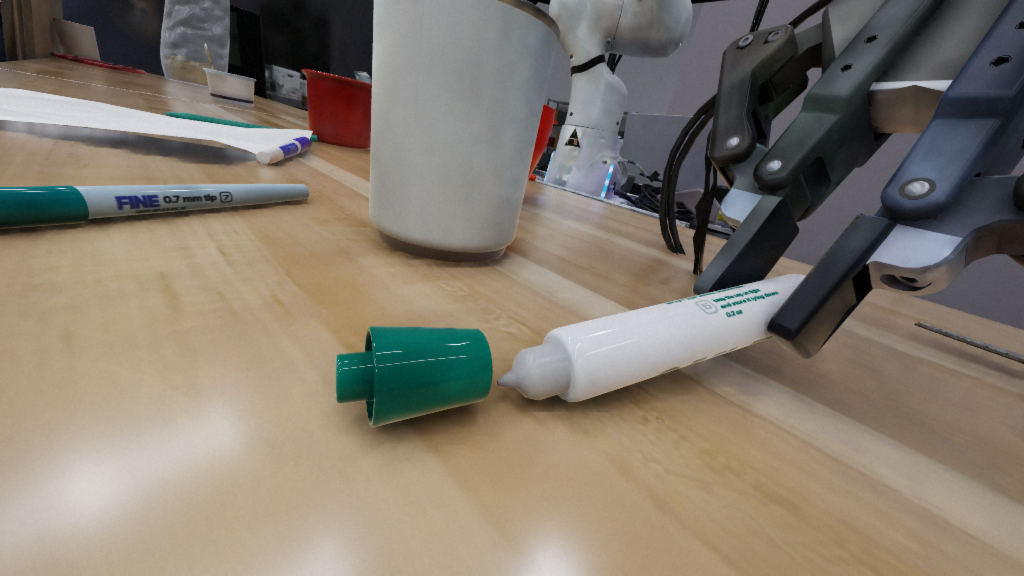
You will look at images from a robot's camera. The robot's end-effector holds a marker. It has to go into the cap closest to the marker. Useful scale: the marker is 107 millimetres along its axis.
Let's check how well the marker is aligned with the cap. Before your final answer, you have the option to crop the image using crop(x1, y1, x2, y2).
crop(400, 290, 670, 560)
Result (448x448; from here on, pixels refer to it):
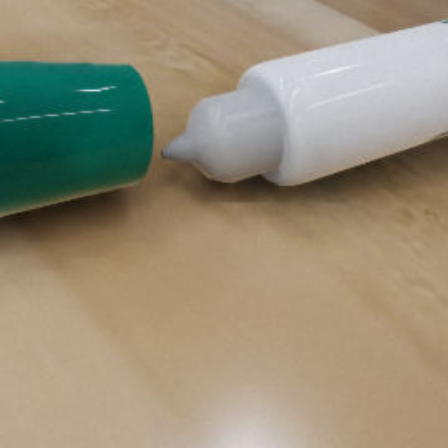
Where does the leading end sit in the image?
(162, 154)
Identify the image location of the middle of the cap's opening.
(130, 122)
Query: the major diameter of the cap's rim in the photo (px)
109 px
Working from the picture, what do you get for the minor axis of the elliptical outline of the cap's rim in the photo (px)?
39 px
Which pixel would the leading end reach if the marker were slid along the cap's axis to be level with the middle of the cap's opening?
(130, 159)
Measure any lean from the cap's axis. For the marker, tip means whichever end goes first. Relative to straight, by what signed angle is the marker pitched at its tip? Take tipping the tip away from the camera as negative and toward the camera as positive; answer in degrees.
-7.2°
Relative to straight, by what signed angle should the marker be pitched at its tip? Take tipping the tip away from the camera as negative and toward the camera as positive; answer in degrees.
+7.2°
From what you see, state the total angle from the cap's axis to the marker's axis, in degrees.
10.4°
